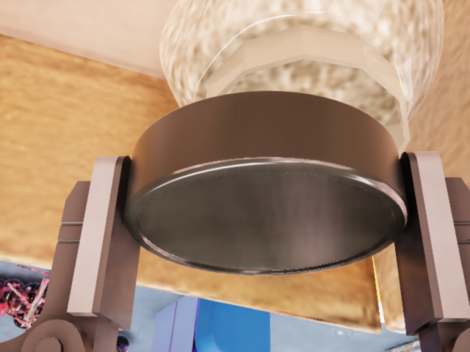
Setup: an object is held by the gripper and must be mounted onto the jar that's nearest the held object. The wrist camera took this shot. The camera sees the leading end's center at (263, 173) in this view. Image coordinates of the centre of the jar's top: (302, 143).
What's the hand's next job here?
Swing the object's tail end 13° toward the viewer, pivoting on its leading end. Shift the object 11 mm to the right and 6 mm away from the viewer. Then guide it straight on.
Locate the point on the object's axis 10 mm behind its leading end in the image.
(263, 208)
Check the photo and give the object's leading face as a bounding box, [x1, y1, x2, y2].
[133, 89, 397, 224]
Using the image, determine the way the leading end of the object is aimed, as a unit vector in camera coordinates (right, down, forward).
[0.02, -0.87, 0.49]
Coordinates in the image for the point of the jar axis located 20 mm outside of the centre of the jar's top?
(305, 198)
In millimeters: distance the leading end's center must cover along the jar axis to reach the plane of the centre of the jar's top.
16 mm
